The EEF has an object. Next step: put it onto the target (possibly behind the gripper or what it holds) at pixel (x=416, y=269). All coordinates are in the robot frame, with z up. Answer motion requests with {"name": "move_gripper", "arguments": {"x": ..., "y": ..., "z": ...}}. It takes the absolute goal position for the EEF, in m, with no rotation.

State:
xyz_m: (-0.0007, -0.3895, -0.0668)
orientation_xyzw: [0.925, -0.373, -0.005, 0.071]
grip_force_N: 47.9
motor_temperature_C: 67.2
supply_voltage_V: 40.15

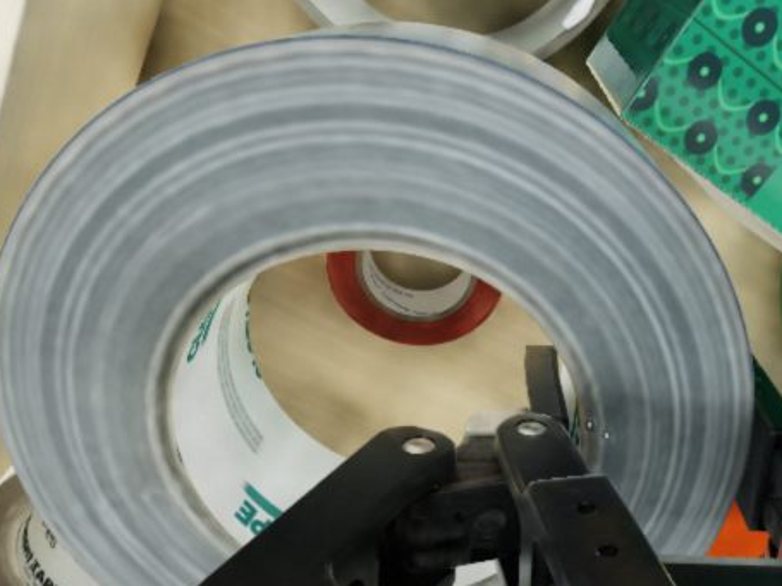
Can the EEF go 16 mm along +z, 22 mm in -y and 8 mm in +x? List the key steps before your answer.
Now at (-0.0007, -0.3895, -0.0668)
Move by (0.0080, -0.0220, 0.0160)
x: -0.0007 + 0.0080 = 0.0073
y: -0.3895 - 0.0220 = -0.4115
z: -0.0668 + 0.0160 = -0.0508
Answer: {"name": "move_gripper", "arguments": {"x": 0.0073, "y": -0.4115, "z": -0.0508}}
